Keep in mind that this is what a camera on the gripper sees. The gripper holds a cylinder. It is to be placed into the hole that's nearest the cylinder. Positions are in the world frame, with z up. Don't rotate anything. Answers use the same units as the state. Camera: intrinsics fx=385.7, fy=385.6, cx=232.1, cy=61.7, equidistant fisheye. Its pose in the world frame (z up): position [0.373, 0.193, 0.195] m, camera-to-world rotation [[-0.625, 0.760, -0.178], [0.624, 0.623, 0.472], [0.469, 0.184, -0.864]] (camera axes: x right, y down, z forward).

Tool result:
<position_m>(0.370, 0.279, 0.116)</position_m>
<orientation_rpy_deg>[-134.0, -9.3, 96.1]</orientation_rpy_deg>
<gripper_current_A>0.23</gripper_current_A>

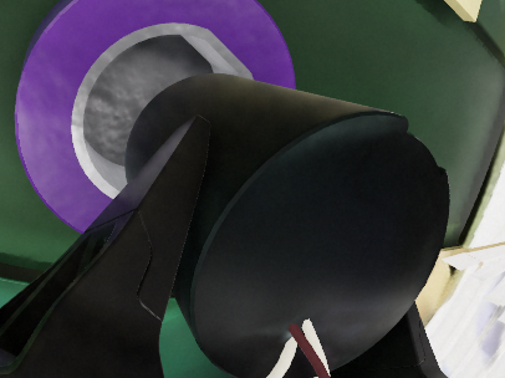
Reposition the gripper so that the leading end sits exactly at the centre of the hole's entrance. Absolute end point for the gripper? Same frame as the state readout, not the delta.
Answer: (0.369, 0.259, 0.106)

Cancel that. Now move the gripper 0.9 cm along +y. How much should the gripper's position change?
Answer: (0.000, 0.009, 0.000)
